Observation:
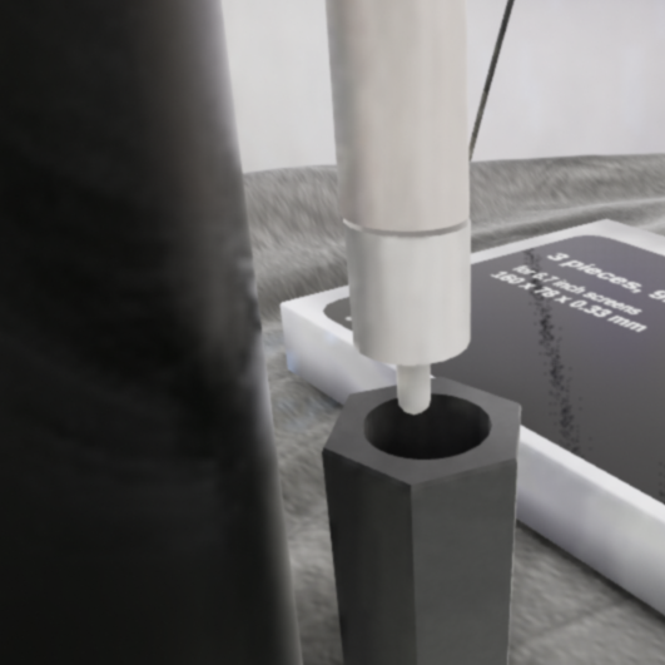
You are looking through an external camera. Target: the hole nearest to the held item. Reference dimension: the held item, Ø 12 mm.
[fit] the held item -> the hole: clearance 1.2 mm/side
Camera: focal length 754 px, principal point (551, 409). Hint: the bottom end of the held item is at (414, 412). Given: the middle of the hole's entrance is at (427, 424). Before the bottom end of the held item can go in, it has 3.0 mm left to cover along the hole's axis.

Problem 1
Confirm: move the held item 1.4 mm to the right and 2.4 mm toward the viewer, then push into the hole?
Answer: No. That move goes the wrong way. Shift the held item 1.4 mm to the right and 2.4 mm away from the viewer. Then slide it straight in.

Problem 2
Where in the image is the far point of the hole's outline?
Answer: (426, 393)

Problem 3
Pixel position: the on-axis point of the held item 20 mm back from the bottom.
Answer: (407, 232)

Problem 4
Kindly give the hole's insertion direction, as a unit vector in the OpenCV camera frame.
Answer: [-0.06, 0.86, 0.50]

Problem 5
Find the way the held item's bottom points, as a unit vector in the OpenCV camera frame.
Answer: [-0.06, 0.86, 0.51]

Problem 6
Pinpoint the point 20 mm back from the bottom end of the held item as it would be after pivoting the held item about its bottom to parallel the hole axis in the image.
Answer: (409, 231)

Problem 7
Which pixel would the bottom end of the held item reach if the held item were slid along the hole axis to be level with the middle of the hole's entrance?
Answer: (415, 435)
